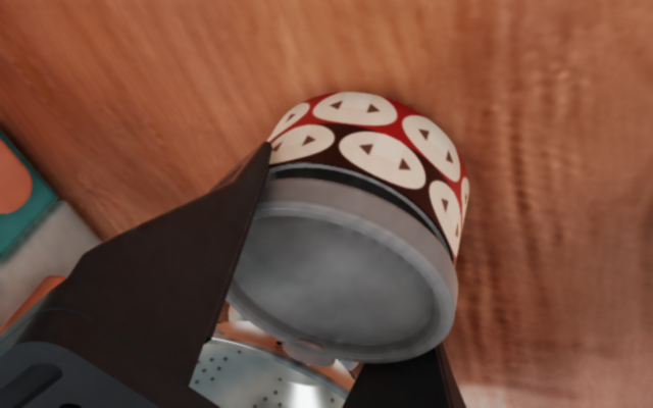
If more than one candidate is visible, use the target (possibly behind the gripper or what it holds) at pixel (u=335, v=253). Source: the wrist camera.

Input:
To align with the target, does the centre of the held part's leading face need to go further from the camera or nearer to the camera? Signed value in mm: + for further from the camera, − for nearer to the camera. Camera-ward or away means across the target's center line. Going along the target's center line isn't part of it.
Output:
-3.1

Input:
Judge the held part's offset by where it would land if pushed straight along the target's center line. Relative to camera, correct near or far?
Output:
Near

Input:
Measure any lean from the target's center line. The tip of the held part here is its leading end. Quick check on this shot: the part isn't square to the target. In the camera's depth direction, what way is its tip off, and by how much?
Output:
Toward the camera, 1.7°

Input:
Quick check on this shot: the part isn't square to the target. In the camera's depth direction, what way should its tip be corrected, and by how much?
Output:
Away from the camera, 1.7°

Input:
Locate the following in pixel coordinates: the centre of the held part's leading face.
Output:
[331, 268]

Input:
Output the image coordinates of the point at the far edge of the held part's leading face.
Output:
[309, 324]

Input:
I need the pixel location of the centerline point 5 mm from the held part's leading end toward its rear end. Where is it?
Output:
[326, 283]

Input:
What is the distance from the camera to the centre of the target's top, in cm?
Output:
14.5 cm

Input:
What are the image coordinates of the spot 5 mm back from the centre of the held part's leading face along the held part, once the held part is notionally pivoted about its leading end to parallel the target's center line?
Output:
[326, 282]

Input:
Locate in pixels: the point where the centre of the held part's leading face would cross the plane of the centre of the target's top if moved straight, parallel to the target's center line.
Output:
[334, 261]
